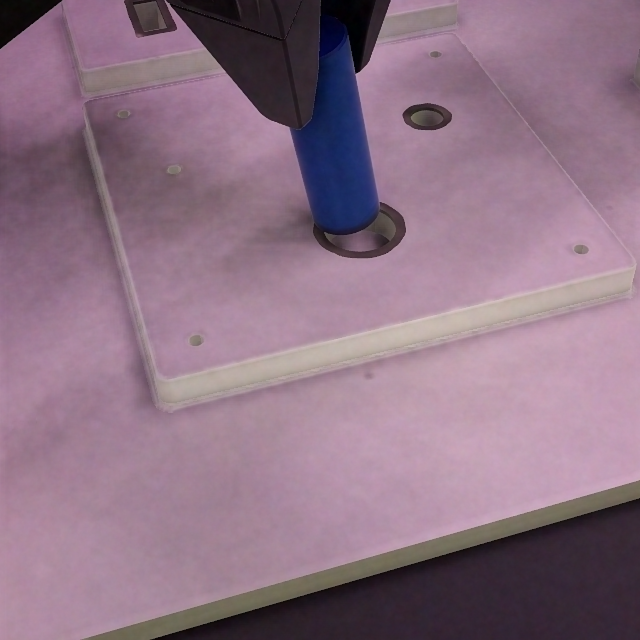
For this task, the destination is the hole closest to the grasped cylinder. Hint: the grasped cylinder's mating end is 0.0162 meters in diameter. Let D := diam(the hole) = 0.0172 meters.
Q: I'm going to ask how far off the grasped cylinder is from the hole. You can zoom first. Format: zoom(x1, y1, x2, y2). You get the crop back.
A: zoom(170, 10, 430, 270)
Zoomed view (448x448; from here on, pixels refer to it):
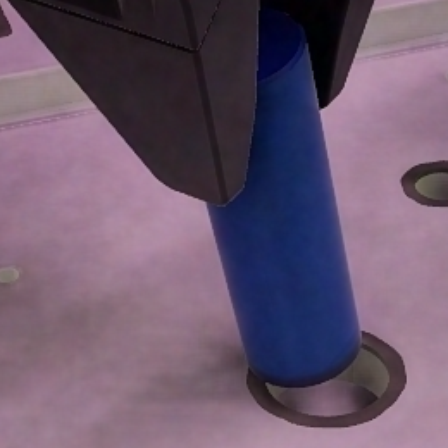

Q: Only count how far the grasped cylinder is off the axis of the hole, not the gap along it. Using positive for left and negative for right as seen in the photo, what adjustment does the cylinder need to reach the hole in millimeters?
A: -3.1 mm

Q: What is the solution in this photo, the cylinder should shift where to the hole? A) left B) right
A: B

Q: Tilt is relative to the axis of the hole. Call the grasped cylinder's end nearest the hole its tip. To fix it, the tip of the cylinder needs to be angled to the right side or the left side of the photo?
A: It needs to be angled to the left side.

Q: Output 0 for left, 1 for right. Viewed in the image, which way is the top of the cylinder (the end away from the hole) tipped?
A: 0

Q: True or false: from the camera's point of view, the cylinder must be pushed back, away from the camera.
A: False

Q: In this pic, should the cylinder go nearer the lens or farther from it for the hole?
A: Nearer

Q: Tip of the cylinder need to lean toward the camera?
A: Yes

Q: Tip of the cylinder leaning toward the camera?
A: No

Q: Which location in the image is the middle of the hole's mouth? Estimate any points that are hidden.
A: (326,375)

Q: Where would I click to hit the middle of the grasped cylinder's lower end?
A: (303,347)

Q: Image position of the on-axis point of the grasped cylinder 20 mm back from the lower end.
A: (278,238)

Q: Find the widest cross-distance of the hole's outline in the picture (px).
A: 124

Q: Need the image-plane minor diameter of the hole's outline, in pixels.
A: 80

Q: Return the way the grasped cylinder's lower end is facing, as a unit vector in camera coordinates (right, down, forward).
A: [0.18, 0.62, 0.76]

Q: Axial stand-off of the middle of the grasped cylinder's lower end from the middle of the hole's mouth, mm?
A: 3.1 mm

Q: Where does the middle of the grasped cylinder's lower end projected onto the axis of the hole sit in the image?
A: (326,357)

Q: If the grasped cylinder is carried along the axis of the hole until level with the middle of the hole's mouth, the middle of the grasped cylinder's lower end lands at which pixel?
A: (304,365)

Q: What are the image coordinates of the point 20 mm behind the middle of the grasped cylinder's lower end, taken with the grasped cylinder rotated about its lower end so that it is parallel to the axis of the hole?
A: (302,226)
